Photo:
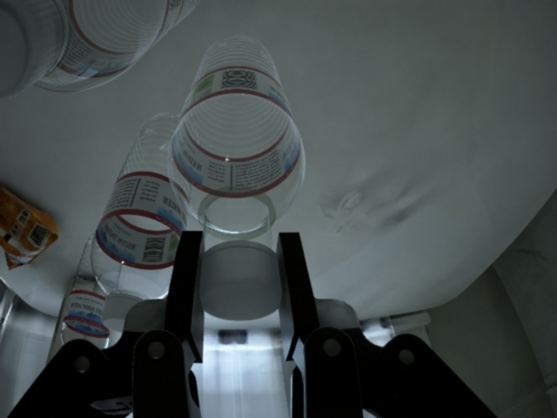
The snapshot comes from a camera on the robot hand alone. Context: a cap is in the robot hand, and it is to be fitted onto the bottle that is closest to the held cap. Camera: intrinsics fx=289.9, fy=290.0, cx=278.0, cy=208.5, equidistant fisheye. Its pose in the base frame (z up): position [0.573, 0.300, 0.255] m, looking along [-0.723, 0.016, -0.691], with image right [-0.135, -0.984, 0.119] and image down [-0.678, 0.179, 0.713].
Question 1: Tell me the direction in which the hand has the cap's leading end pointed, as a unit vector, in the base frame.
[-0.09, 0.00, -1.00]
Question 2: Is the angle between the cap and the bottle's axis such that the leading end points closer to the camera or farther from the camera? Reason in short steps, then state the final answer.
Leading end at (239, 267)
10 mm back along its center line: (240, 291)
If it were straight, that would be at (241, 292)
The difference has a component of 1.2 px closer to the camera
At about 1.42 px/mm, that's 1.2 / 1.42 = 0.8 mm
Its rear end leans asin(0.8 / 10) = 5° that way, so its leading end points farther from the camera
So: Farther
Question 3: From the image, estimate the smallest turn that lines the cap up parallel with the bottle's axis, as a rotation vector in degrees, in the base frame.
[0, -5, 0]
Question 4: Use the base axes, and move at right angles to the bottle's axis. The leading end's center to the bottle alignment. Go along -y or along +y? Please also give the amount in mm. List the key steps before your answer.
Move right ≈ -0.3 mm, along [-0.22, -0.98, 0.00]
Move farther from the camera ≈ -5.1 mm, along [-0.98, 0.22, 0.00]
y: -0.3 × -0.98 + -5.1 × 0.22 = -0.8 mm
So: -y, 0.8 mm
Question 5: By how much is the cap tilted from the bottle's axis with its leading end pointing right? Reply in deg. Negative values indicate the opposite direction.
1
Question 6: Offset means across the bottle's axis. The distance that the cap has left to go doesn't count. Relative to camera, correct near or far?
Near
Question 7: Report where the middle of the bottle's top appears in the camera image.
(236, 217)
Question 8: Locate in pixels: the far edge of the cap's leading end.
(240, 289)
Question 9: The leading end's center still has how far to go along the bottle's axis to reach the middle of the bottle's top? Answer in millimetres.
19.0 mm
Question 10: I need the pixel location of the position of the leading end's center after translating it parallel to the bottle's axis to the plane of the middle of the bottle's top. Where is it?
(238, 226)
